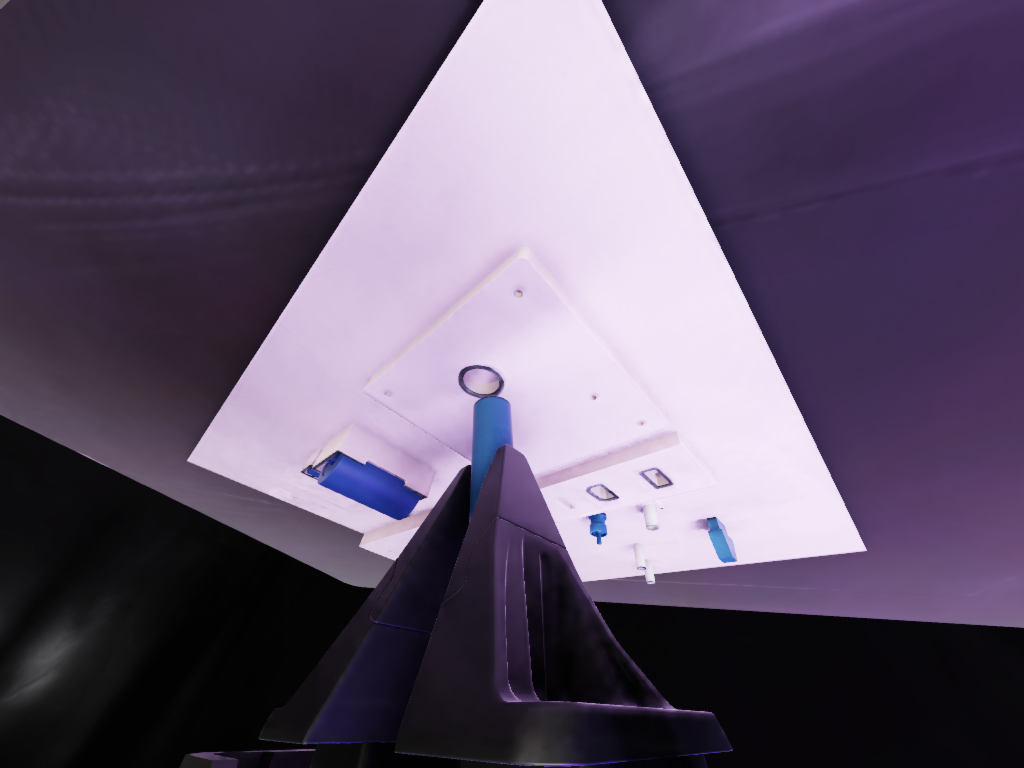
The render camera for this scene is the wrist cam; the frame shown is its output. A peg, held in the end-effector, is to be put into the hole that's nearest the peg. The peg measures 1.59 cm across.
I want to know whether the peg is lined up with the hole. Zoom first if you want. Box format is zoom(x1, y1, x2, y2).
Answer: zoom(420, 320, 560, 460)
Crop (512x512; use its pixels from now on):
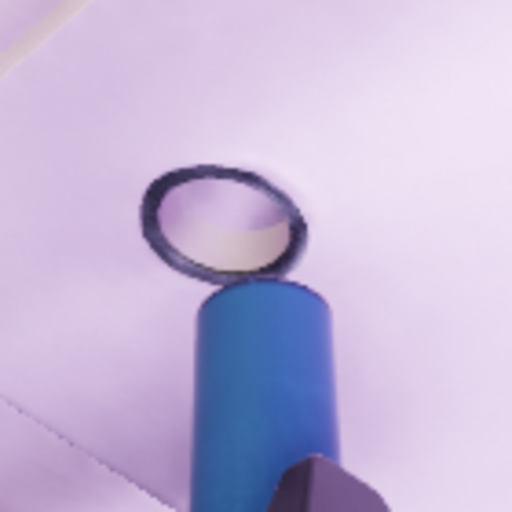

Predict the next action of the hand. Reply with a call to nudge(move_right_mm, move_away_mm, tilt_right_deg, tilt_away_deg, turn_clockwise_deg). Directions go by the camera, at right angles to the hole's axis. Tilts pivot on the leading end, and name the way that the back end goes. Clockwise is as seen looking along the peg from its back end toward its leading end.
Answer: nudge(-7.4, 4.6, -10, -1, 0)

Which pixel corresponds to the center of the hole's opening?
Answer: [223, 228]

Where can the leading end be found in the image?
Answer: [264, 318]

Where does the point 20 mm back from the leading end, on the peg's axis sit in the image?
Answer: [266, 470]

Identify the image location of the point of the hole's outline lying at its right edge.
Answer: [289, 244]

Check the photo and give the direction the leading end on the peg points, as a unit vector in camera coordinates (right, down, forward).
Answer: [-0.05, -0.74, 0.67]

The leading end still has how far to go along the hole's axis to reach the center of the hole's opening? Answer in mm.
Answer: 17.0 mm

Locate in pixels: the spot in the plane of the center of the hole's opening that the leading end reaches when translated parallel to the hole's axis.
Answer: [286, 217]
